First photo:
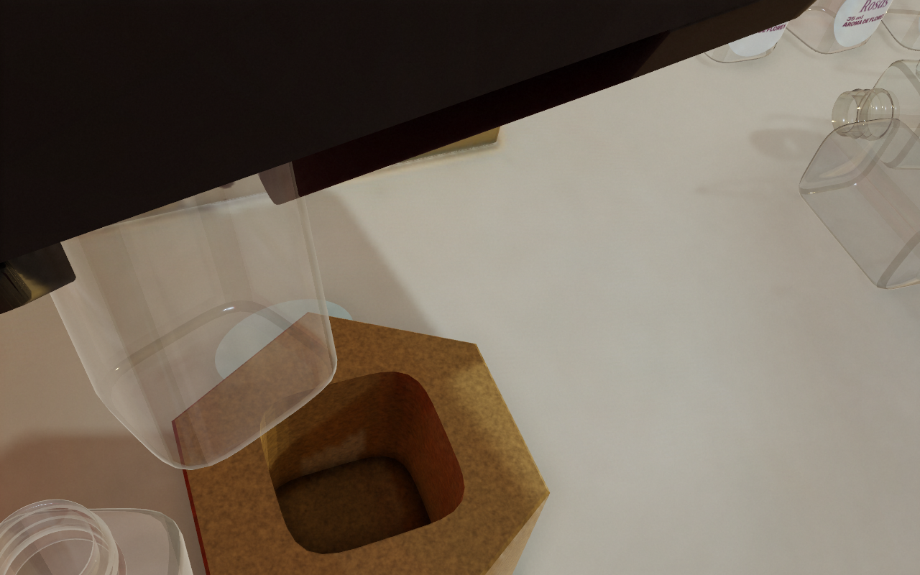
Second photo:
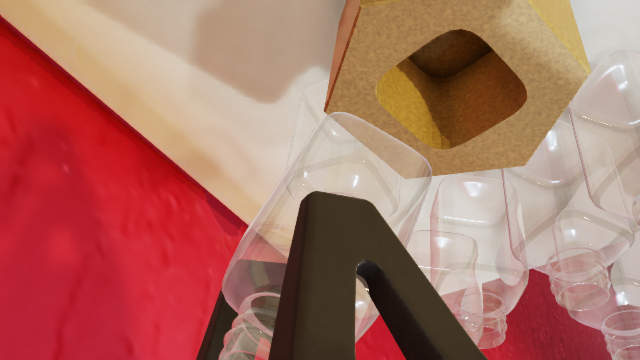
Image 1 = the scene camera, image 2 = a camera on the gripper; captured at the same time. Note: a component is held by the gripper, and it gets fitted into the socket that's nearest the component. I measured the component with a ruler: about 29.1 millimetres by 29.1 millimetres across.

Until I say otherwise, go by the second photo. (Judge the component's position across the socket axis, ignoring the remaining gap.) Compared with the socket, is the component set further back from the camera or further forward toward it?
Further back

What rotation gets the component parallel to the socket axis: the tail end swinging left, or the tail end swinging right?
Right

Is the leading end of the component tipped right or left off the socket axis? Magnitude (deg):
14° right

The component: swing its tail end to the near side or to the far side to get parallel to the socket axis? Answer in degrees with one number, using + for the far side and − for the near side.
+7

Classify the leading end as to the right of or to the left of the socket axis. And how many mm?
20 mm left

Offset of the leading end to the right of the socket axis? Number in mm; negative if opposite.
-20

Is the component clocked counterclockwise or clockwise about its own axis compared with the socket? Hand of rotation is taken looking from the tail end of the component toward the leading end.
Counterclockwise

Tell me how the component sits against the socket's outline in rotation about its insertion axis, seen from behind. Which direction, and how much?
Counterclockwise, 23 degrees
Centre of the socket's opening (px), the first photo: (361, 455)
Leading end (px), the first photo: (221, 385)
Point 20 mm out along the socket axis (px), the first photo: (367, 389)
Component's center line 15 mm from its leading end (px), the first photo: (195, 307)
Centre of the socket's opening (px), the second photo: (450, 94)
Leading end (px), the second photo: (363, 169)
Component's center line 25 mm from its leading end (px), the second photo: (326, 240)
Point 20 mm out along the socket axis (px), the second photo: (452, 150)
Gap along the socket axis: 19 mm
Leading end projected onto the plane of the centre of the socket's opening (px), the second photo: (368, 117)
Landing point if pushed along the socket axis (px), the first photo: (230, 450)

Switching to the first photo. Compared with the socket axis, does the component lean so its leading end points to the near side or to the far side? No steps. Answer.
Near side
